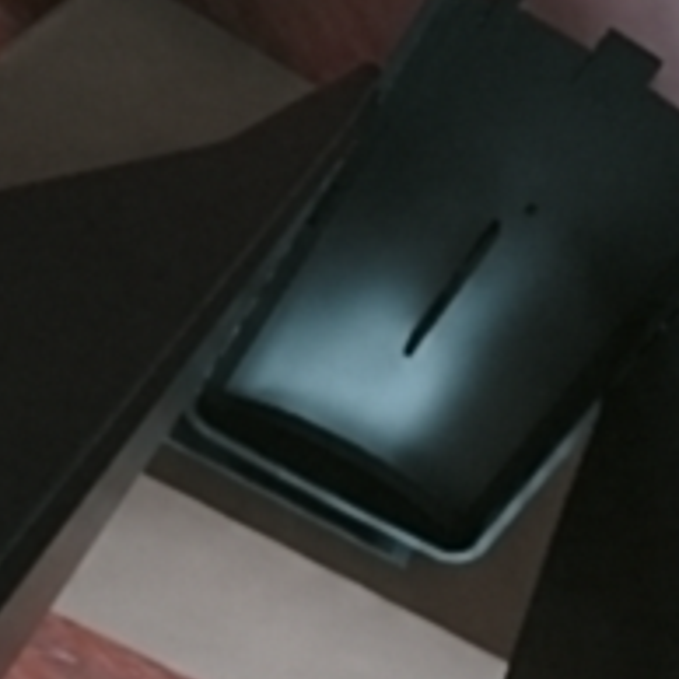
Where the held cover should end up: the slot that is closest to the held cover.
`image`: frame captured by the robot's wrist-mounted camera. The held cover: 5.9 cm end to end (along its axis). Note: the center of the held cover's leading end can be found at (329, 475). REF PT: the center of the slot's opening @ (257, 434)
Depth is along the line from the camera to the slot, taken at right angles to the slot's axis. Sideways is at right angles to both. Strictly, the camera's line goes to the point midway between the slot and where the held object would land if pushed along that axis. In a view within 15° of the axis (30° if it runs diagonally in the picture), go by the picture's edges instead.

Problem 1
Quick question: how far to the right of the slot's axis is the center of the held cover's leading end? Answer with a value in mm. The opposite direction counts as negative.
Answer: 9.1

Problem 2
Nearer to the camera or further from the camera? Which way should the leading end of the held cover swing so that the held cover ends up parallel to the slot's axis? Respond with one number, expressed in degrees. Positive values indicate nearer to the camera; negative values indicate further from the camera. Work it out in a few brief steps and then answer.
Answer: If it were straight, the held cover would be seen about 33° from end-on
It's seen about 47° from end-on
Its tail end leans 47 - 33 = 14° further from the camera, so its leading end points nearer to the camera
=> -14

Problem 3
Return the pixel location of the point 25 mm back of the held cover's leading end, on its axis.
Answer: (443, 317)

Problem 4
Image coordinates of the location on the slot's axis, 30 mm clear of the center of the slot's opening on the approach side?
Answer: (363, 288)

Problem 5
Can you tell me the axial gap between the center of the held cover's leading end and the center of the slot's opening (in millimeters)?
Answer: 3.3

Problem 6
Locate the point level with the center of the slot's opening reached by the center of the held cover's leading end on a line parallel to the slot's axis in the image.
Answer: (318, 488)
